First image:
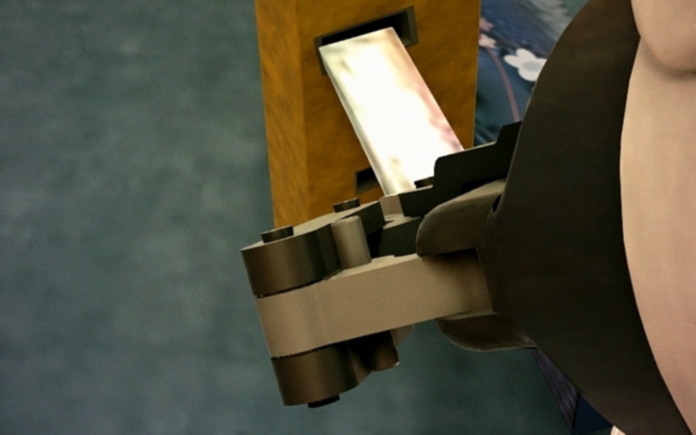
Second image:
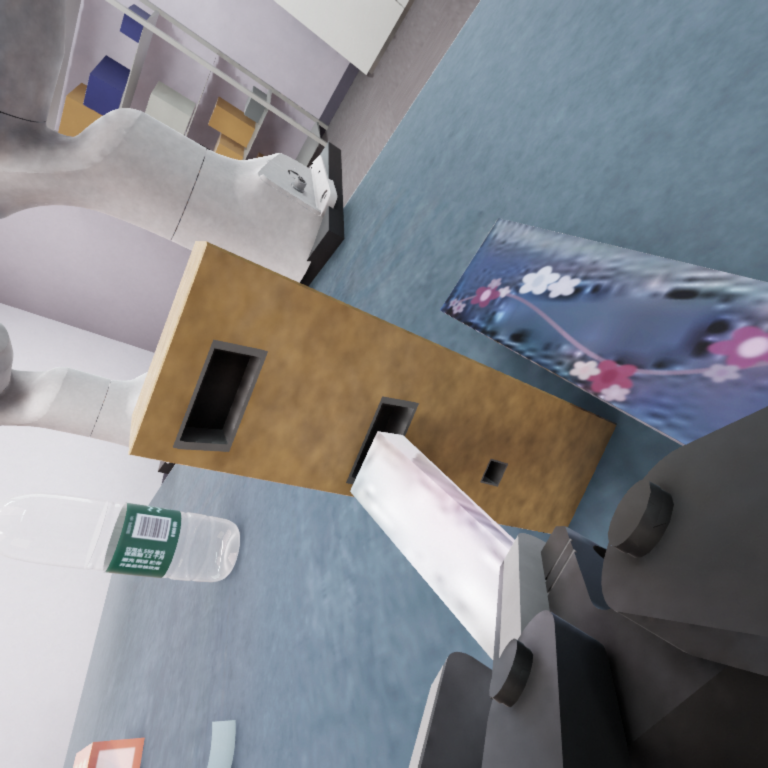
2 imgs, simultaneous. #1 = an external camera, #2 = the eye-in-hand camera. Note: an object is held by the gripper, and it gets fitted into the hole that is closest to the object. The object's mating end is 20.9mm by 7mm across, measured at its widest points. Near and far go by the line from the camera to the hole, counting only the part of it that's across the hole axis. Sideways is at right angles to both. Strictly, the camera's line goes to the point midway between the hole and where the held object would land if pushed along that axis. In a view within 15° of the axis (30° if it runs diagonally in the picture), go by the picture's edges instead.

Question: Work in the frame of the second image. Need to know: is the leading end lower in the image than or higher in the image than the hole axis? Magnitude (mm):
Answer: 5.9 mm lower
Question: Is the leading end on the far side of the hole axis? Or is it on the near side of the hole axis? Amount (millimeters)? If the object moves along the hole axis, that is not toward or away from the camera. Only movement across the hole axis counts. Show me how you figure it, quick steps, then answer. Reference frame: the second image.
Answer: The second image: leading end at (373,461), hole at (383,442)
The first image: leading end at (356,46), hole at (367,41)
Let g be the gap along the axis, d the offset away from the second image's camera, and s the offset downward in the second image
s ≈ 5.9 mm
In the second image it looks 1.5 mm out along the axis: 0.58 g + 0.81 d - 0.03 s = 1.5
In the first image it looks -2.9 mm across the axis (right is positive): -0.79 d - 0.62 s = -2.9
Solving: g = 4.2 mm, d = -1.0 mm
=> 1.0 mm to the near side
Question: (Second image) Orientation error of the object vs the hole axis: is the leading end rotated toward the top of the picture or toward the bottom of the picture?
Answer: up
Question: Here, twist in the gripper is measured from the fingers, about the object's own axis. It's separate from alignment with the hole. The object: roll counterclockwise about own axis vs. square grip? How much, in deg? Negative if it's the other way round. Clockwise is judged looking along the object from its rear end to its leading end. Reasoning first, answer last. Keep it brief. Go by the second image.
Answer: Across its leading end, its midline runs from (359,491) to (388,431)
Square in the fingers, that would run from (358,491) to (388,431)
So it's rolled about 2° counterclockwise
=> 2
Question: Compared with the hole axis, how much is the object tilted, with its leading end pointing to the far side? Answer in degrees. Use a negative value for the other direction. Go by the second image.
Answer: -9
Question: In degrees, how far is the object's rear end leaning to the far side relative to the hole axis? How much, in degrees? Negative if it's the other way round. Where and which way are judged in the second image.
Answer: 9
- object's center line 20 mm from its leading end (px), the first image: (386,103)
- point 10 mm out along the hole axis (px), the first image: (385,63)
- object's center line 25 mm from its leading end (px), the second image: (423,514)
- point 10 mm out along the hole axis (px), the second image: (398,456)
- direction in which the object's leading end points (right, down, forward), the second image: [-0.50, -0.39, 0.77]
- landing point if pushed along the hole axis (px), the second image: (367,455)
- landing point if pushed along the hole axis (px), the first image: (348,37)
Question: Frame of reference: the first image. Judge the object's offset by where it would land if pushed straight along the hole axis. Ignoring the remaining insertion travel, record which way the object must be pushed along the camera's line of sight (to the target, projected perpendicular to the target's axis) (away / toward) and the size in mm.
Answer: Away, 5.2 mm
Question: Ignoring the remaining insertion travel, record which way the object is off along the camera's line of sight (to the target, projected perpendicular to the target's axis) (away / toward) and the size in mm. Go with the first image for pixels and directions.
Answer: Toward, 5.2 mm
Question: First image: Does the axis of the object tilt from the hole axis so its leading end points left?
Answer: no
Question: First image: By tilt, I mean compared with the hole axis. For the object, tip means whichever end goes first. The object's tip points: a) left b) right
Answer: b
